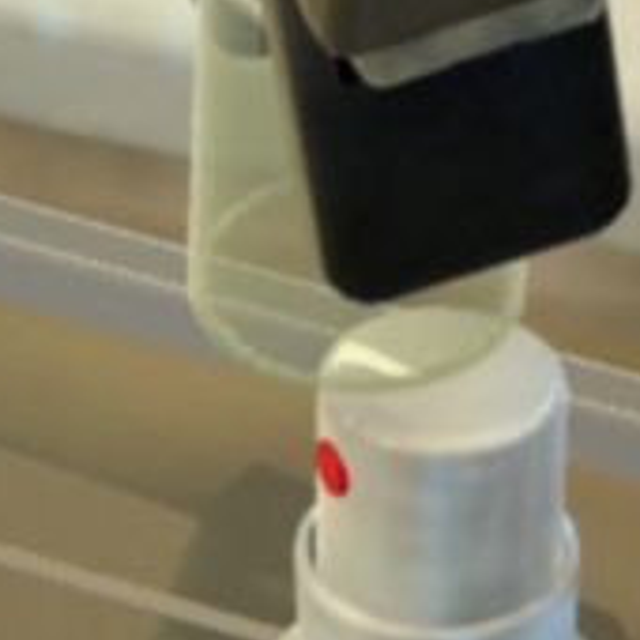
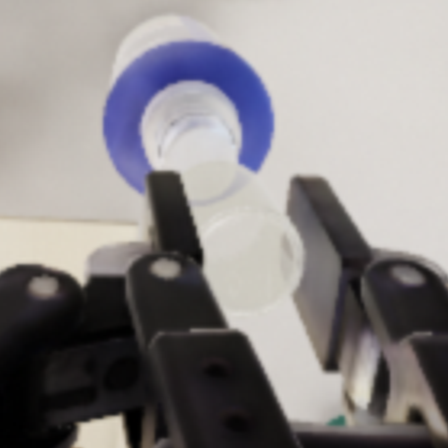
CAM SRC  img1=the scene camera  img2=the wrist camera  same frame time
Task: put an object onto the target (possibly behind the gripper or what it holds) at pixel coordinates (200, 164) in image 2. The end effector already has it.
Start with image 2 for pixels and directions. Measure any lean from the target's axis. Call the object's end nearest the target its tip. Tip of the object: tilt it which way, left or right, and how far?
3° to the right

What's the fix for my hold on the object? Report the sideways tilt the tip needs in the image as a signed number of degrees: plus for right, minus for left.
3°

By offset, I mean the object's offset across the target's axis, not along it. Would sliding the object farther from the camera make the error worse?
Yes

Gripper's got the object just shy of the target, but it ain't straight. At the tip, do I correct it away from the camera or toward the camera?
Away

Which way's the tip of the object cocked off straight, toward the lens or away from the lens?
Toward

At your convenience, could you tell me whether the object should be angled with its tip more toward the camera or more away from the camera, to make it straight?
Away
